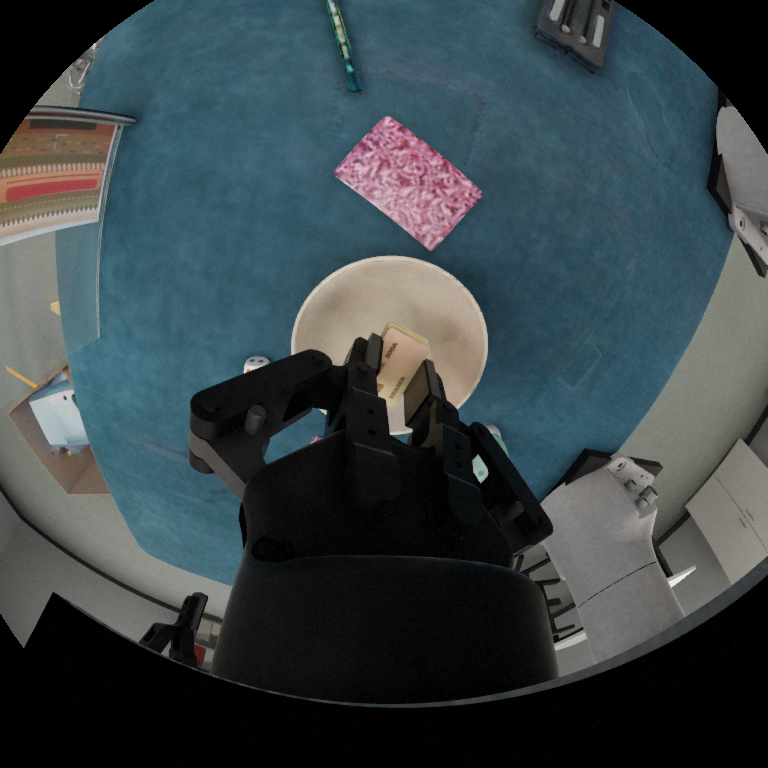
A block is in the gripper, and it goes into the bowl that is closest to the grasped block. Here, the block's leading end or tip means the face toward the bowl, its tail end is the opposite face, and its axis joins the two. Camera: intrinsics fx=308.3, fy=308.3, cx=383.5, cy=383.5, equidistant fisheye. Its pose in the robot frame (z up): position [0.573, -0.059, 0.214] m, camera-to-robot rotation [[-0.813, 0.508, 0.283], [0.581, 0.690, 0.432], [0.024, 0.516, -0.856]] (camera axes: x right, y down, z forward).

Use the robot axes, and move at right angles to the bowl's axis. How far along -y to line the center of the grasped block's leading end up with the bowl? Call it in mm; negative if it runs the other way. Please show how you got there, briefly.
Move right ≈ -0.5 mm, along [-0.87, 0.50, 0.00]
Move farther from the camera ≈ -0.4 mm, along [0.50, 0.87, 0.00]
y: -0.5 × 0.5 + -0.4 × 0.87 = -0.6 mm
Final answer: +0.6

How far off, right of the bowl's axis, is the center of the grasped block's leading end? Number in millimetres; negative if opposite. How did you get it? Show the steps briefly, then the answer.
Leading end at (391, 360), bowl at (390, 358)
Gap along the axis ≈ 2.4 mm
Pushed straight in, it lands at (391, 358)
Its miss has a component of 0.9 px right
Scale that way ≈ 1.75 px/mm
Offset = 0.9 / 1.75 = 0.5 mm
Final answer: +0.5

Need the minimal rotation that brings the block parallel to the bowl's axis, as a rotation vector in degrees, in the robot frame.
[-3, -1, 0]

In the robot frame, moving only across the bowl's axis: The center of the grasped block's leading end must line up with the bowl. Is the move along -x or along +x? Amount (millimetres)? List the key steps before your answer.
Move right ≈ -0.5 mm, along [-0.87, 0.50, 0.00]
Move farther from the camera ≈ -0.4 mm, along [0.50, 0.87, 0.00]
x: -0.5 × -0.87 + -0.4 × 0.5 = 0.2 mm
Final answer: 0.2 mm +x

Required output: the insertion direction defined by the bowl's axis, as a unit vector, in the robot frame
[0.00, 0.00, -1.00]

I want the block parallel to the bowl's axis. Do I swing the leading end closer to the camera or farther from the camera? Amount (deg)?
2° closer

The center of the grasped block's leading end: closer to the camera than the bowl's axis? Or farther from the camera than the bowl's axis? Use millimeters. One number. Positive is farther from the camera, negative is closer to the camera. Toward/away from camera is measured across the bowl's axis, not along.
+0.4
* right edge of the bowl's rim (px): (484, 349)
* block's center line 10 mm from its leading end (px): (392, 368)
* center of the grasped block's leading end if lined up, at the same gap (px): (391, 359)
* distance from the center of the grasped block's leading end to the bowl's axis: 0.6 mm
